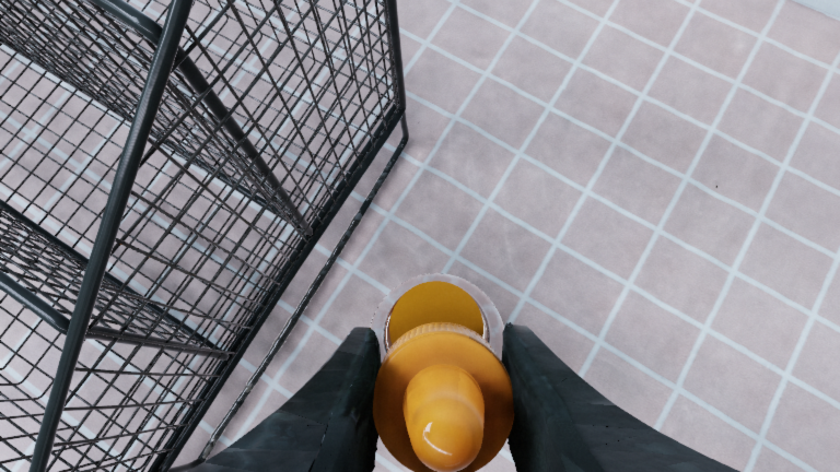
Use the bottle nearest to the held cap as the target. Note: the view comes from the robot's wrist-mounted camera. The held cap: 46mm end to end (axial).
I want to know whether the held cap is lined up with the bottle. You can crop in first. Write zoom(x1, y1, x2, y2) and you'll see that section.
zoom(250, 172, 550, 472)
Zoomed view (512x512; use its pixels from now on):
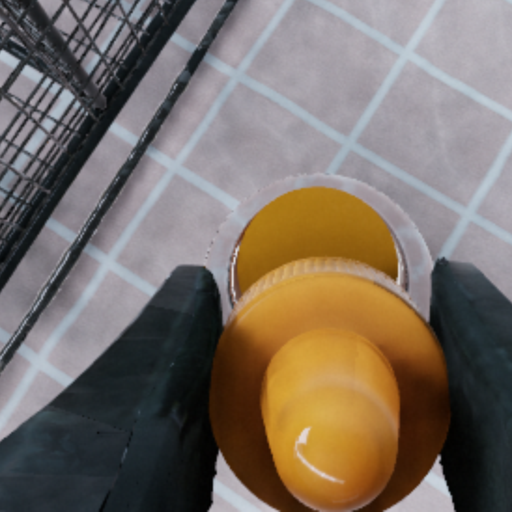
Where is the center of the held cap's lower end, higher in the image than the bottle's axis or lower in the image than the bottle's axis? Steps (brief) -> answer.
Lower end at (326, 367), bottle at (317, 266)
Gap along the axis ≈ 7.2 mm
Pushed straight on, it lands at (326, 366)
Its miss has a component of 100.0 px down in the image
Scale that way ≈ 6.63 px/mm
Offset = 100.0 / 6.63 = 15.1 mm
Answer: lower
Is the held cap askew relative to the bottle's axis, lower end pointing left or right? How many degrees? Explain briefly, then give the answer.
Lower end at (326, 367)
30 mm back along its center line: (330, 418)
If it were straight, that would be at (328, 376)
The difference has a component of 1.9 px right
At about 9.22 px/mm, that's 1.9 / 9.22 = 0.2 mm
Its upper end leans asin(0.2 / 30) = 0° that way
Answer: 0°
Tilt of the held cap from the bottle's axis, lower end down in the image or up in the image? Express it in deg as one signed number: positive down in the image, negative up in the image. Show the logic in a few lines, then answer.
Lower end at (326, 367)
30 mm back along its center line: (330, 418)
If it were straight, that would be at (328, 376)
The difference has a component of 42.4 px down in the image
At about 9.7 px/mm, that's 42.4 / 9.7 = 4.4 mm
Its upper end leans asin(4.4 / 30) = 8° that way, so its lower end points up in the image
Answer: -8
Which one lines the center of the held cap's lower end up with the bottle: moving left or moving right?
left
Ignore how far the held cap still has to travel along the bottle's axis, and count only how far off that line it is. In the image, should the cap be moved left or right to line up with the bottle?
Left
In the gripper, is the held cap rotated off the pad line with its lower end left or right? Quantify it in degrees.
1° right
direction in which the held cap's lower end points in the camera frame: [0.03, 0.13, 0.99]
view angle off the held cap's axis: 10°
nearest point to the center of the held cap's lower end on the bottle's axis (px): (316, 262)
